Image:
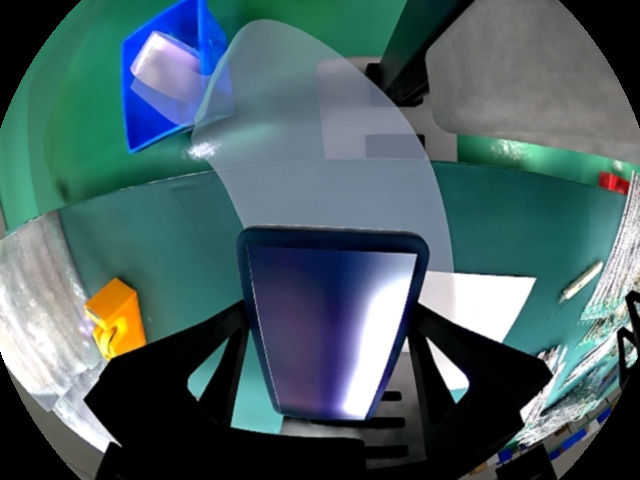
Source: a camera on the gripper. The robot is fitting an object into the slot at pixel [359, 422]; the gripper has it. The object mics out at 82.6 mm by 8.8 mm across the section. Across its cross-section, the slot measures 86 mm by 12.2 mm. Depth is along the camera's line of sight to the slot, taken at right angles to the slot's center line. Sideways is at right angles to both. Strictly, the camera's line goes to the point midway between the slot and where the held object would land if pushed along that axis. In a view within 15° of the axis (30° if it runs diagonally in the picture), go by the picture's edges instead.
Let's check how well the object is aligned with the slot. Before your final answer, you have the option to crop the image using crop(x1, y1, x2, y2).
crop(190, 170, 480, 460)
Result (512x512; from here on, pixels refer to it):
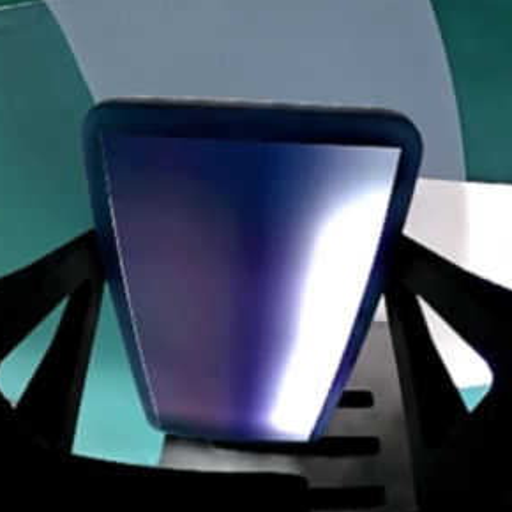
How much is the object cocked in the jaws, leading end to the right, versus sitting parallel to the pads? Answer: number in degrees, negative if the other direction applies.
-1
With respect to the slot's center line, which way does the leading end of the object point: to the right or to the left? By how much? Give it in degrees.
4° right
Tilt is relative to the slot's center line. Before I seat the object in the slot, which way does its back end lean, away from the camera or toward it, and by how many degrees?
Toward the camera, by 3 degrees.
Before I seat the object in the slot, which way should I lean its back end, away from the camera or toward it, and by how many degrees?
Away from the camera, by 3 degrees.
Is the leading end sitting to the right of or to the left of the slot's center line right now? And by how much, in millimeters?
31.2 mm left
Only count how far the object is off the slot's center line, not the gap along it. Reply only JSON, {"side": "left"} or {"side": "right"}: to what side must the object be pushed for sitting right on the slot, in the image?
{"side": "right"}
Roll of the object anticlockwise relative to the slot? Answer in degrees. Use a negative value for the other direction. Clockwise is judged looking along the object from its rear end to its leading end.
+1
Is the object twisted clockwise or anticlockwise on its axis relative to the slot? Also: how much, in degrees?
1° anticlockwise
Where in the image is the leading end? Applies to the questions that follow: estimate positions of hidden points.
(234, 435)
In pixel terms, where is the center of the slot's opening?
(298, 445)
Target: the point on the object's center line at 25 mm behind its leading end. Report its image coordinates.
(235, 414)
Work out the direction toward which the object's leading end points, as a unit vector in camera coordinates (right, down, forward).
[-0.01, 0.91, 0.40]
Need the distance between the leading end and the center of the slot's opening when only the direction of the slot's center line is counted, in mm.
4.0
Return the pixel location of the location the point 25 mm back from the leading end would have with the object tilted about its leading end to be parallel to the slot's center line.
(240, 414)
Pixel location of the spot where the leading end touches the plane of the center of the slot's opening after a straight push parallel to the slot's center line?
(233, 438)
